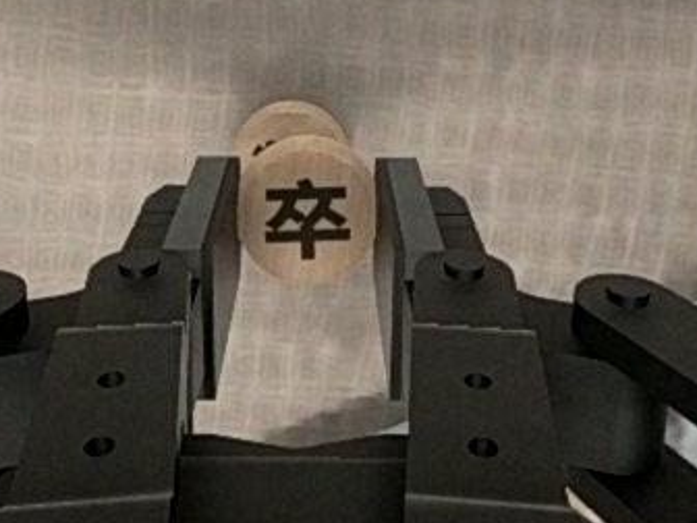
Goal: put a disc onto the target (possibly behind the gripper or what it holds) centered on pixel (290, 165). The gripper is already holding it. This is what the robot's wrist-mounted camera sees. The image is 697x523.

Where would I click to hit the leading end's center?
(308, 198)
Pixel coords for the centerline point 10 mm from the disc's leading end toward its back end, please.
(307, 217)
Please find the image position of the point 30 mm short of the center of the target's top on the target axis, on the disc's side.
(288, 211)
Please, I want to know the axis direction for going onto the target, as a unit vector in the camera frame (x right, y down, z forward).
[-0.03, -0.13, 0.99]
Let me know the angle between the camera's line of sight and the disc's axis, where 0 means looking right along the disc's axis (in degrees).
18°
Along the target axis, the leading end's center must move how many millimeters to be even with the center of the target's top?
30.5 mm
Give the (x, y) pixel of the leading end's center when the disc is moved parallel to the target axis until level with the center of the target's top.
(307, 154)
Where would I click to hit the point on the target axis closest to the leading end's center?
(288, 211)
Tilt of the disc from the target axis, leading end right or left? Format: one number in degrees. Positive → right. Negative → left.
1
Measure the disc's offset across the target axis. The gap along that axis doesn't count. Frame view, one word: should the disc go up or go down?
down
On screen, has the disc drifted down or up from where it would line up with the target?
Up
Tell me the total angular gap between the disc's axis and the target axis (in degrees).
2°
